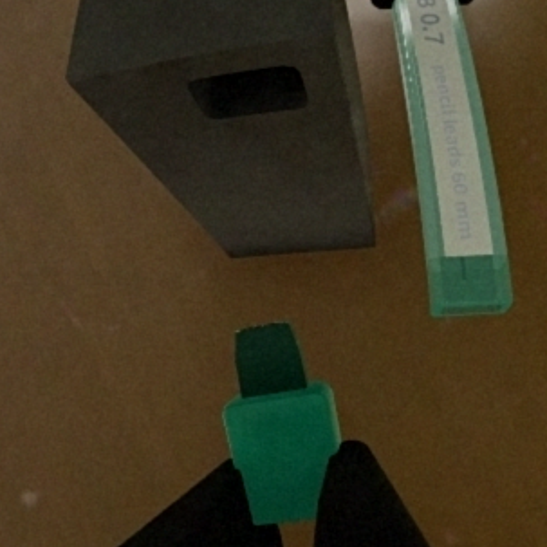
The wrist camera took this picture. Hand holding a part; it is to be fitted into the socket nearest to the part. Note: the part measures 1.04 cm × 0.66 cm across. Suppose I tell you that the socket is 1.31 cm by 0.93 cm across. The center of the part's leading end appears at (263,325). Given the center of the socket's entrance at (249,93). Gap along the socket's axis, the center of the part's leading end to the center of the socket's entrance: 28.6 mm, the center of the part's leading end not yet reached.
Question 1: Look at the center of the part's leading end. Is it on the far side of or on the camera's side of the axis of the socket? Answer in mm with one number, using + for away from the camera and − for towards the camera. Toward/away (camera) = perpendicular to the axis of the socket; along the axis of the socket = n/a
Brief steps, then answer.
Leading end at (263,325), socket at (249,93)
Gap along the axis ≈ 28.6 mm
Pushed straight in, it lands at (261,78)
Its miss has a component of 15.6 px towards the camera
Scale that way ≈ 4.83 px/mm
Offset = 15.6 / 4.83 = 3.2 mm
Answer: -3.2
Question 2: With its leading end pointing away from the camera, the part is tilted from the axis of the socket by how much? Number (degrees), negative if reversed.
-16
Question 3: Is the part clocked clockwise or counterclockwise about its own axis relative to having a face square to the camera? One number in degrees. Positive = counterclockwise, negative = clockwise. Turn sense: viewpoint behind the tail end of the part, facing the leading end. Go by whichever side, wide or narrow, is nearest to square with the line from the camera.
12
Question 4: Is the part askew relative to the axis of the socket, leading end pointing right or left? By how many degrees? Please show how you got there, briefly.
Leading end at (263,325)
10 mm back along its center line: (282,424)
If it were straight, that would be at (264,429)
The difference has a component of 19.3 px right
At about 10.34 px/mm, that's 19.3 / 10.34 = 1.9 mm
Its tail end leans asin(1.9 / 10) = 11° that way, so its leading end points left
Answer: 11° left
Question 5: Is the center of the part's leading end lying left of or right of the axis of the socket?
Right
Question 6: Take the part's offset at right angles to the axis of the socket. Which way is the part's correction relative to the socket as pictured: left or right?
Left
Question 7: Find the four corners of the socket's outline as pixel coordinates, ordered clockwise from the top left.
(182,81), (297,63), (311,107), (207,121)
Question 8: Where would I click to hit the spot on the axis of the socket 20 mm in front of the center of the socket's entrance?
(249,252)
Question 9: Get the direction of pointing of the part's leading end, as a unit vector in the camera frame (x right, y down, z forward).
[-0.19, -0.97, -0.15]
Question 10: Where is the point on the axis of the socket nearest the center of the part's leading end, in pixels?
(249,332)
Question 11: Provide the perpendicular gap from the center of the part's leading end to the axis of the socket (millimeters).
3.5
